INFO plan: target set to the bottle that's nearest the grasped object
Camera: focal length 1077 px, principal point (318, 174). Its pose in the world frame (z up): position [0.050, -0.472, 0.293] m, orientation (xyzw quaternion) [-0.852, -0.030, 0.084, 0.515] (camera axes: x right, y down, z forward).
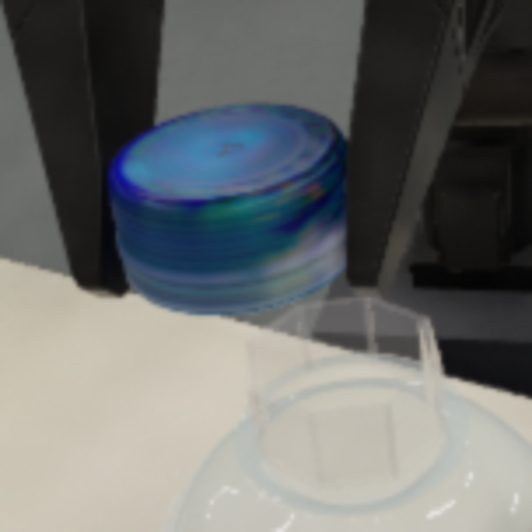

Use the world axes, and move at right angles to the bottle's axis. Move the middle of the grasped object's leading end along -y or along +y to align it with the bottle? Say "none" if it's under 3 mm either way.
-y
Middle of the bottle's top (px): (339, 352)
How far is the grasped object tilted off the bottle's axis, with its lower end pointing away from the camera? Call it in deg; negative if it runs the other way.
-0.5
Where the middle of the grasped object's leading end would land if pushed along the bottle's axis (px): (255, 323)
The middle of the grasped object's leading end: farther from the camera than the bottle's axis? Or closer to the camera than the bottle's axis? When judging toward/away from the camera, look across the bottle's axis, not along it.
Farther
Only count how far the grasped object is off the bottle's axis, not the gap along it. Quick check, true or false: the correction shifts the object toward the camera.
True
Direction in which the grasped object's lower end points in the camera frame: [0.12, 0.89, 0.45]
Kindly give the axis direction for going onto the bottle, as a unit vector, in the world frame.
[0.00, 0.00, -1.00]
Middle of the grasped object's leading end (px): (243, 250)
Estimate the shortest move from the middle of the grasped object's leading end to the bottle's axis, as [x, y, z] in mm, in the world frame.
[12.9, -6.8, 0.0]
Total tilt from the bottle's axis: 0.5°
